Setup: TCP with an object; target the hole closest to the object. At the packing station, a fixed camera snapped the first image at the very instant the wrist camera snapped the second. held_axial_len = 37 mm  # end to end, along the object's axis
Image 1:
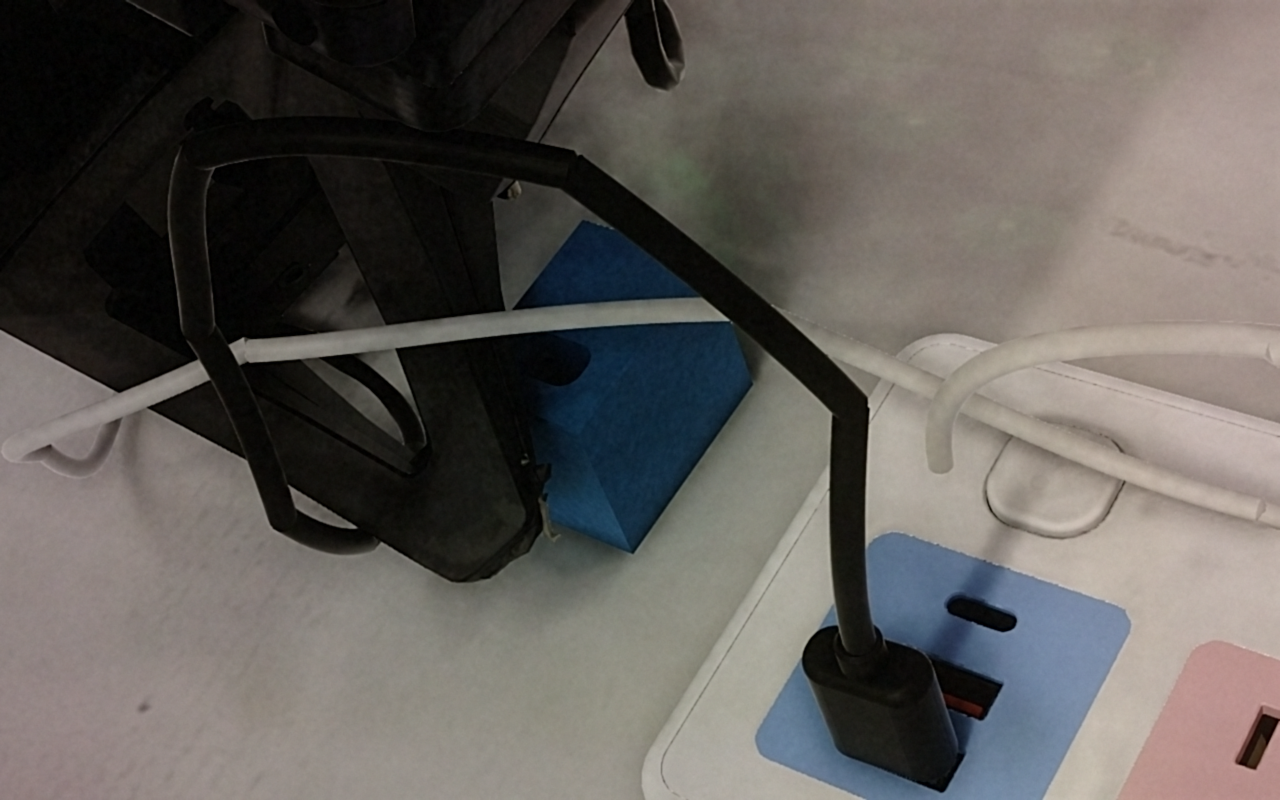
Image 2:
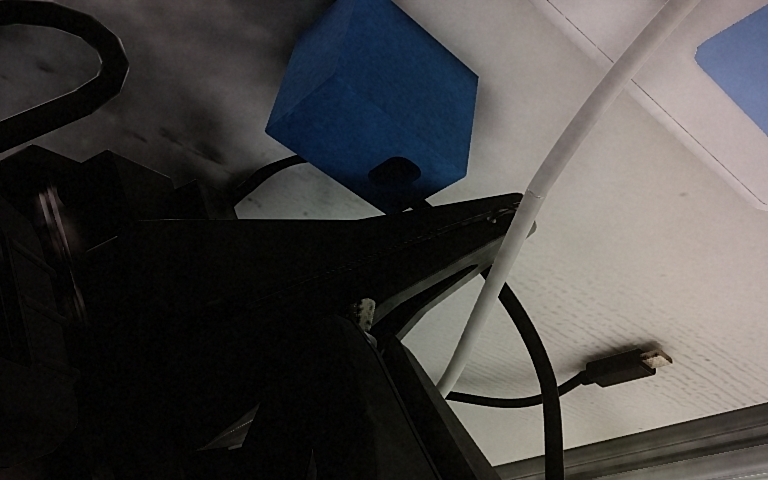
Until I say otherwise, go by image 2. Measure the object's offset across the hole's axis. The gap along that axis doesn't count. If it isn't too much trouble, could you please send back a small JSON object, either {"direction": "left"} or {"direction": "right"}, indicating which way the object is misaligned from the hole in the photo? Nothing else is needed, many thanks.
{"direction": "left"}

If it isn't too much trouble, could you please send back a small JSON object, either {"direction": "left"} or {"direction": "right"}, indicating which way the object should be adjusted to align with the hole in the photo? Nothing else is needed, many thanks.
{"direction": "right"}

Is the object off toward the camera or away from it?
toward

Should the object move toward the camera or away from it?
away
